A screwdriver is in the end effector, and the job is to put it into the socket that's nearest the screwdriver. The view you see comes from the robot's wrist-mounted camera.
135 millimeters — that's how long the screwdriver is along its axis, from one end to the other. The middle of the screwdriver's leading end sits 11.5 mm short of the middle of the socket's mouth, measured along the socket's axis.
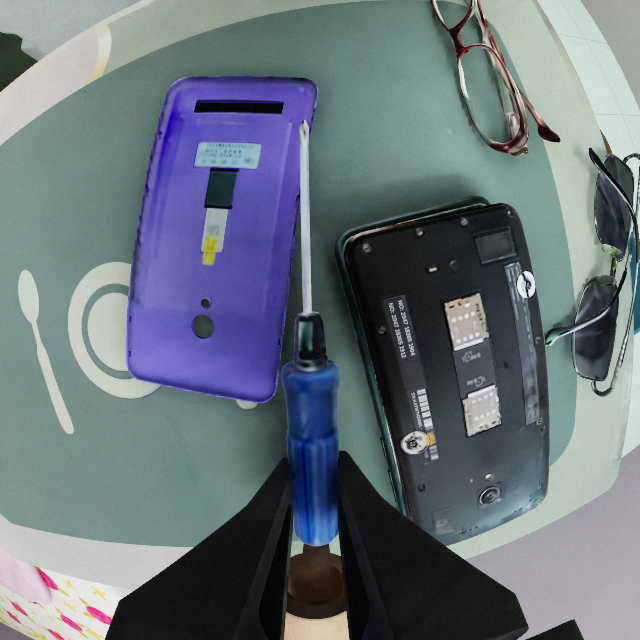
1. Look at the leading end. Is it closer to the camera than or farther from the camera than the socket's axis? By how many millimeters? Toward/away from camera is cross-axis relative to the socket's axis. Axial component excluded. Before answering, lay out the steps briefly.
Leading end at [316, 534], socket at [315, 582]
Gap along the axis ≈ 11.5 mm
Pushed straight in, it lands at [317, 553]
Its miss has a component of 29.6 px farther from the camera
Scale that way ≈ 1.9 px/mm
Offset = 29.6 / 1.9 = 15.6 mm
Answer: farther, 15.6 mm
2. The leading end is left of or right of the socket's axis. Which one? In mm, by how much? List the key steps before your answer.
Leading end at [316, 534], socket at [315, 582]
Gap along the axis ≈ 11.5 mm
Pushed straight in, it lands at [317, 553]
Its miss has a component of 3.5 px right
Scale that way ≈ 2.68 px/mm
Offset = 3.5 / 2.68 = 1.3 mm
Answer: right, 1.3 mm
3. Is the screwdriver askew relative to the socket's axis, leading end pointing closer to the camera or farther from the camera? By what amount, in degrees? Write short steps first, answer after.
If it were straight, the screwdriver would be seen about 45° from end-on
It's seen about 40° from end-on
Its back end leans 45 - 40 = 5° closer to the camera, so its leading end points farther from the camera
Answer: farther, 5°
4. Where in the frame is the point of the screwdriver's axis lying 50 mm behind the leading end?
[311, 424]
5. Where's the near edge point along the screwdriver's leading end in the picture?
[317, 548]
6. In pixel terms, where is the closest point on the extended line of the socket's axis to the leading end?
[314, 564]
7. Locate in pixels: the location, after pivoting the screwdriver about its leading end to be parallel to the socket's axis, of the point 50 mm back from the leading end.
[311, 418]
